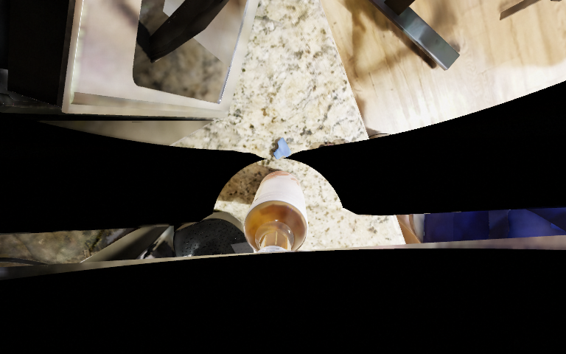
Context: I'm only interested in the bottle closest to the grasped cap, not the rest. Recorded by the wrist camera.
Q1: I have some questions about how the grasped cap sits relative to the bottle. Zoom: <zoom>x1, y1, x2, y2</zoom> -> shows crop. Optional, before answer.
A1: <zoom>230, 210, 330, 310</zoom>
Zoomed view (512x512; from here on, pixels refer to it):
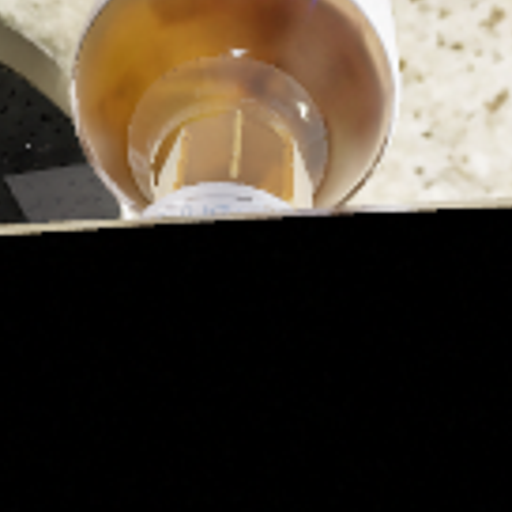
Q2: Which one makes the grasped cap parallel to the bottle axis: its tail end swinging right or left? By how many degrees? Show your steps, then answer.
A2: Leading end at (223, 279)
10 mm back along its center line: (218, 323)
If it were straight, that would be at (219, 321)
The difference has a component of 0.8 px left
At about 7.42 px/mm, that's 0.8 / 7.42 = 0.1 mm
Its tail end leans asin(0.1 / 10) = 1° that way, so its leading end points right
Final answer: 1° right
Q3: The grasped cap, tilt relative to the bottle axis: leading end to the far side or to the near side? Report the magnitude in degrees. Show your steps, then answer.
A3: Leading end at (223, 279)
10 mm back along its center line: (218, 323)
If it were straight, that would be at (219, 321)
The difference has a component of 2.5 px to the far side
At about 6.65 px/mm, that's 2.5 / 6.65 = 0.4 mm
Its tail end leans asin(0.4 / 10) = 2° that way, so its leading end points to the near side
Final answer: 2° to the near side
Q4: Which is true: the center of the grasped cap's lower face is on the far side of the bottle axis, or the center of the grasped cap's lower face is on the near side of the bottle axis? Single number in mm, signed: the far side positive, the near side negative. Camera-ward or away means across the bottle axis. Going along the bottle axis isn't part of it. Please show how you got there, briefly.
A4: Leading end at (223, 279), bottle at (230, 249)
Gap along the axis ≈ 15.5 mm
Pushed straight on, it lands at (229, 222)
Its miss has a component of 26.8 px to the near side
Scale that way ≈ 5.9 px/mm
Offset = 26.8 / 5.9 = 4.5 mm
Final answer: -4.5
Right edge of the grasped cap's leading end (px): (331, 290)
